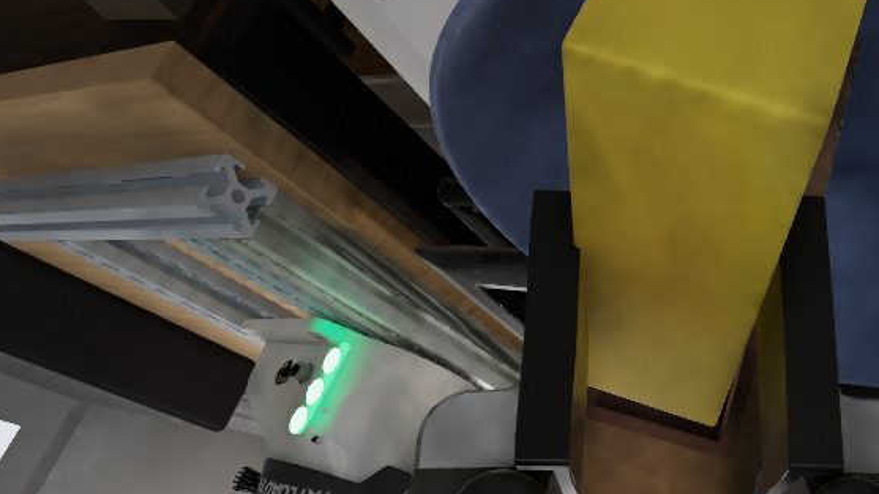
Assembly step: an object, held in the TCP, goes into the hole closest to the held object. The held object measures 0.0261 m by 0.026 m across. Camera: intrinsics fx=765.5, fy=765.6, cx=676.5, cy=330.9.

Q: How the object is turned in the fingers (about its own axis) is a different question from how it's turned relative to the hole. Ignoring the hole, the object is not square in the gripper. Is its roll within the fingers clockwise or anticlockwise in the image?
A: Clockwise

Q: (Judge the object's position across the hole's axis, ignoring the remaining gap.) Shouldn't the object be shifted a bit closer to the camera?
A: No

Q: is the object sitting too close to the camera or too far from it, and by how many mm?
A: too close to the camera, 2 mm

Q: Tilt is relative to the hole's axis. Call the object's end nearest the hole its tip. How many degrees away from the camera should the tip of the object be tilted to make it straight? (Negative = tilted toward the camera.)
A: 6.7°

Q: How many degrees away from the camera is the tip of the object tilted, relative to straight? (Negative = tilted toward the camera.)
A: -6.7°

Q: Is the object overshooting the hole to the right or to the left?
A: left

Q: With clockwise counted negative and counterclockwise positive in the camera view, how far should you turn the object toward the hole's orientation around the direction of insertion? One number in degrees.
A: +2.7°

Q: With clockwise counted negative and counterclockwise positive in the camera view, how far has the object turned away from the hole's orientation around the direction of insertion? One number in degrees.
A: -2.7°

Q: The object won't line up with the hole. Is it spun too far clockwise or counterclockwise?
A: It's spun 2.7° too far clockwise.
